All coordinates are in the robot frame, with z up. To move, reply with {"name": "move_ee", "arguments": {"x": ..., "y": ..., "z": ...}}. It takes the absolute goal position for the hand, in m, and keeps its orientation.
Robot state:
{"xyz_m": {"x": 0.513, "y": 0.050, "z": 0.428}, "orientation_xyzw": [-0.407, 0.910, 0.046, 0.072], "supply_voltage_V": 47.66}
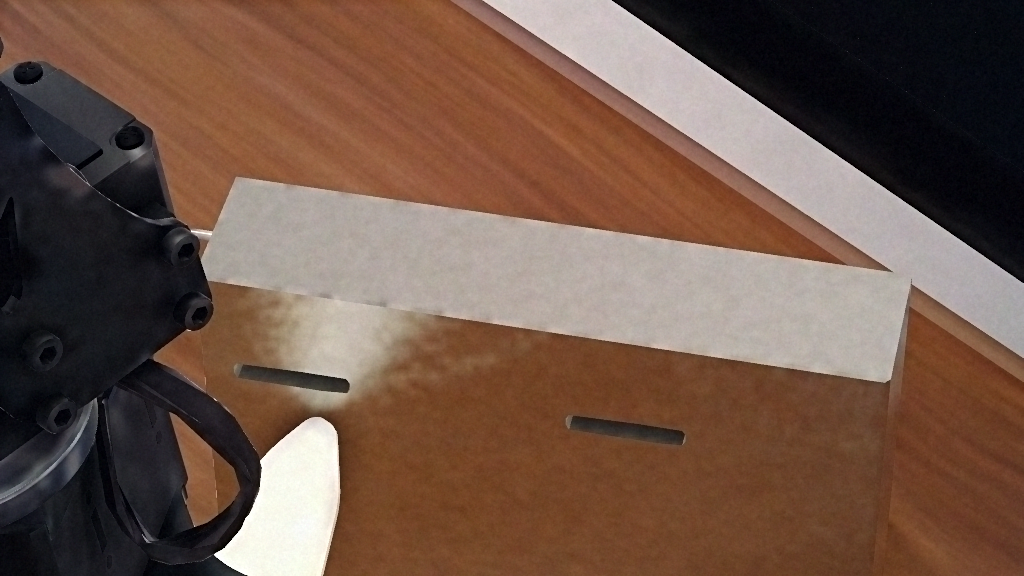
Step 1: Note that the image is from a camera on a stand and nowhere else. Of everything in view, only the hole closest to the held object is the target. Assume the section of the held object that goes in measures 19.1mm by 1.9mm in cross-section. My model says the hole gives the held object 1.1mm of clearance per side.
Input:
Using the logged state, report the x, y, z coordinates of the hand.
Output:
{"x": 0.513, "y": 0.050, "z": 0.428}

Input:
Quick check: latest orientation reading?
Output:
[-0.407, 0.910, 0.046, 0.072]
